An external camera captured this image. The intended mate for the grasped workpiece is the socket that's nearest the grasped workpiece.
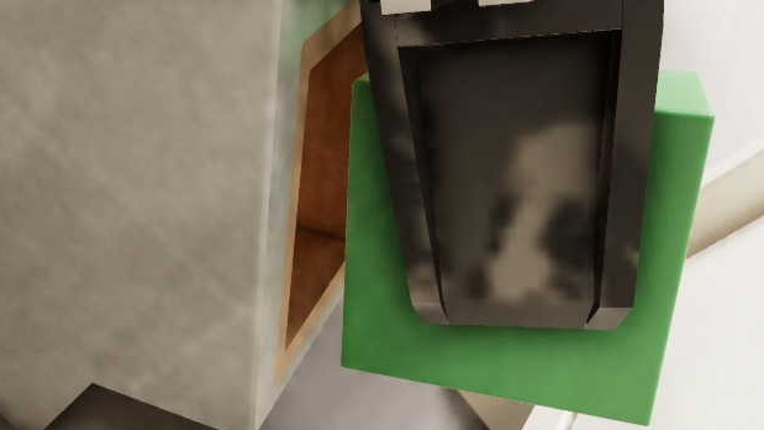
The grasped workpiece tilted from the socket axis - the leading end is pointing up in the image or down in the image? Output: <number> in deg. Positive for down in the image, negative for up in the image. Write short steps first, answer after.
Leading end at (373, 203)
30 mm back along its center line: (602, 234)
If it were straight, that would be at (594, 266)
The difference has a component of 33.2 px up in the image
At about 7.95 px/mm, that's 33.2 / 7.95 = 4.2 mm
Its rear end leans asin(4.2 / 30) = 8° that way, so its leading end points down in the image
So: 8
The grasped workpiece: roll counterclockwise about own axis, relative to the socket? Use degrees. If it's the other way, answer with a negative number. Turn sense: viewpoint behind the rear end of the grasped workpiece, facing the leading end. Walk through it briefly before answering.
Across its leading end, its midline runs from (366, 326) to (380, 62)
Matched to the socket, that would run from (373, 313) to (372, 69)
So it's rolled about 11° clockwise
So: -11
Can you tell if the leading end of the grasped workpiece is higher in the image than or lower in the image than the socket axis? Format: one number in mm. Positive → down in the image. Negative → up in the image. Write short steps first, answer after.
Leading end at (373, 203), socket at (337, 174)
Gap along the axis ≈ 5.7 mm
Pushed straight in, it lands at (333, 191)
Its miss has a component of 17.2 px down in the image
Scale that way ≈ 7.33 px/mm
Offset = 17.2 / 7.33 = 2.3 mm
So: 2.3
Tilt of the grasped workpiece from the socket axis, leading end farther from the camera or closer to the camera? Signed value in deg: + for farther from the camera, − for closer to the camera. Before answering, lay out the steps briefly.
If it were straight, the grasped workpiece would be seen about 78° from end-on
It's seen about 76° from end-on
Its rear end leans 78 - 76 = 2° closer to the camera, so its leading end points farther from the camera
So: 2
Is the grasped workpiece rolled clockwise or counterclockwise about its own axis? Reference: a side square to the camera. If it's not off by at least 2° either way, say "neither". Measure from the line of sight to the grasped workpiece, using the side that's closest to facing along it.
counterclockwise
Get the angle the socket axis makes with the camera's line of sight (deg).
75°
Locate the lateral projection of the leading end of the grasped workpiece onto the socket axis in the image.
(376, 186)
